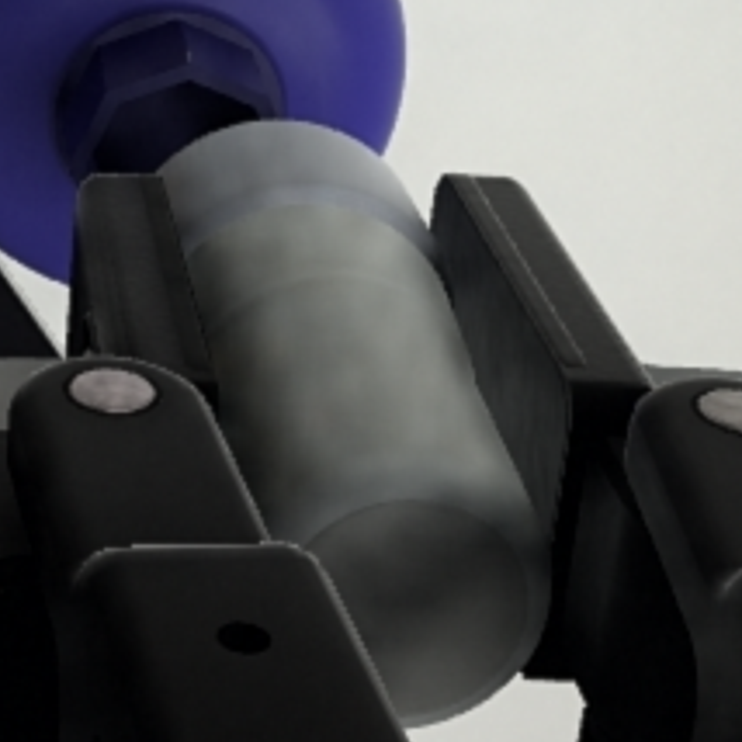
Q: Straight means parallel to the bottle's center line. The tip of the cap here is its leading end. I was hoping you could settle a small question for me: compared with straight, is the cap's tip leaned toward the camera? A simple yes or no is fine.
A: No
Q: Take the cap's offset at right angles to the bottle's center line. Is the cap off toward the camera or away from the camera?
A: away from the camera
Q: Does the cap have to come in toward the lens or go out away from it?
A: in
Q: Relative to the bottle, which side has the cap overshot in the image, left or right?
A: Right
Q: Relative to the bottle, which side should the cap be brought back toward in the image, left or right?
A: Left
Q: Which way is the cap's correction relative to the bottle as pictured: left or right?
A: Left
